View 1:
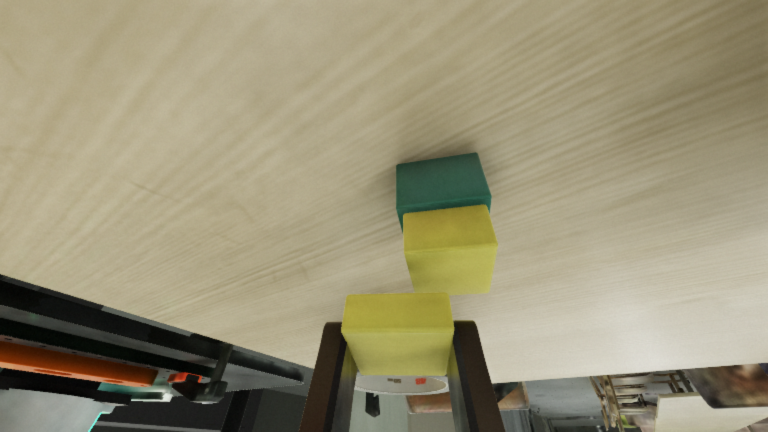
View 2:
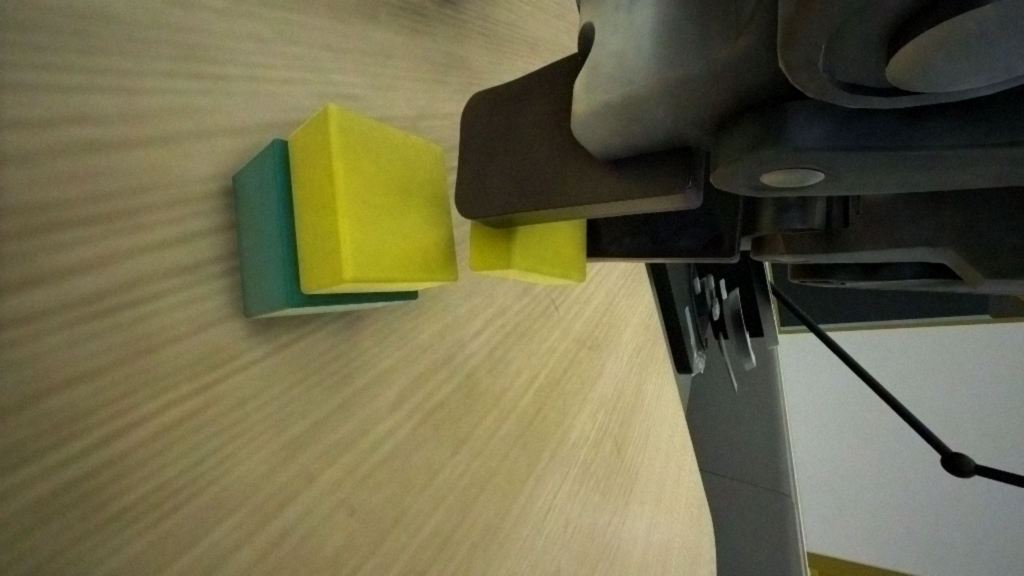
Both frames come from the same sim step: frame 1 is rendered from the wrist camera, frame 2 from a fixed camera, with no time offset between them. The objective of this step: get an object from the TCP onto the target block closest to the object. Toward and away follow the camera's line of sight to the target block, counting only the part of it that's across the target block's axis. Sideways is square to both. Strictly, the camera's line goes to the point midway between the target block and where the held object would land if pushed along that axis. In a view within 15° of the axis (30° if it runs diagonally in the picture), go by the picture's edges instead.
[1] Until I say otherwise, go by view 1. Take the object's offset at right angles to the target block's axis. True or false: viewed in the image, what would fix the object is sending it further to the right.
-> True
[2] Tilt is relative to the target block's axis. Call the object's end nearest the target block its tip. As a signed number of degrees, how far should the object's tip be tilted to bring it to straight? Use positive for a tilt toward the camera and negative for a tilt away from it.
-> +6.2°
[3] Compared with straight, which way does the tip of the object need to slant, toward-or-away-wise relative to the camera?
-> Toward the camera
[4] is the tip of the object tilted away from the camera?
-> yes
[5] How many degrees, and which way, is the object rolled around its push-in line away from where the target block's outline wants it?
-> 5.9° clockwise.
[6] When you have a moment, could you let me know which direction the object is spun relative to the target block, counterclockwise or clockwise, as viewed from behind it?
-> Clockwise
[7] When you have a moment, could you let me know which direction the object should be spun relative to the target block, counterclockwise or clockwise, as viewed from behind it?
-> Counterclockwise
